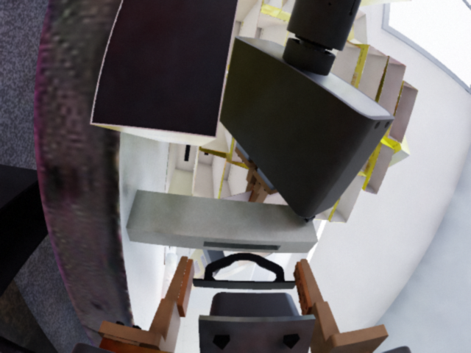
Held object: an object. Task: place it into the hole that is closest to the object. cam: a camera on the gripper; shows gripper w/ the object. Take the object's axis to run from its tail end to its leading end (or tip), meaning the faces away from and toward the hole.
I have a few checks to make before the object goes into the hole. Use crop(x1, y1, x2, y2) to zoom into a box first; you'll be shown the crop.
crop(180, 160, 340, 320)
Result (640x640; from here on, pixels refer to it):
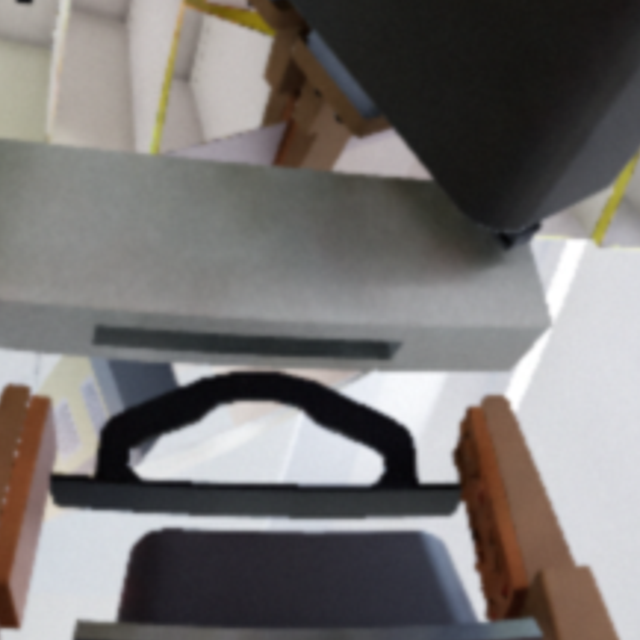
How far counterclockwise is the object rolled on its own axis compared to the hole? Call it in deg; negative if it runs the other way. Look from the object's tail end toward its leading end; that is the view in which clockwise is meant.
11
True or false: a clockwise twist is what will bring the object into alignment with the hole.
True
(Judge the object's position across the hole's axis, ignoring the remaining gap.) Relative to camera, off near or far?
Near
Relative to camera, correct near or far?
Far
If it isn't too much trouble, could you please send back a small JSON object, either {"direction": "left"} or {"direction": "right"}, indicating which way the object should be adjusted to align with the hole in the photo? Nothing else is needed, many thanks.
{"direction": "left"}
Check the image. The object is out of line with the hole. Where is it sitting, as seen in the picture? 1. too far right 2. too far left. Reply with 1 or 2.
1
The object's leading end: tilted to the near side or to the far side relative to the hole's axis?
far side
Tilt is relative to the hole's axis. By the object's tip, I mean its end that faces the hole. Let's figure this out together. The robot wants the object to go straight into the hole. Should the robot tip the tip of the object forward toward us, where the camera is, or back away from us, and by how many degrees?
Forward toward us, 8 degrees.
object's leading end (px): x=258, y=373
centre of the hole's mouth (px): x=251, y=345
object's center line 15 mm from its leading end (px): x=257, y=450
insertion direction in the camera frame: [-0.05, -0.70, 0.71]
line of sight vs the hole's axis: 62 degrees
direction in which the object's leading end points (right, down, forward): [0.03, -0.60, 0.80]
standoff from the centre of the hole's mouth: 8.7 mm
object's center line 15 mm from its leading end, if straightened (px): x=265, y=455
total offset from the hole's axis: 6.1 mm
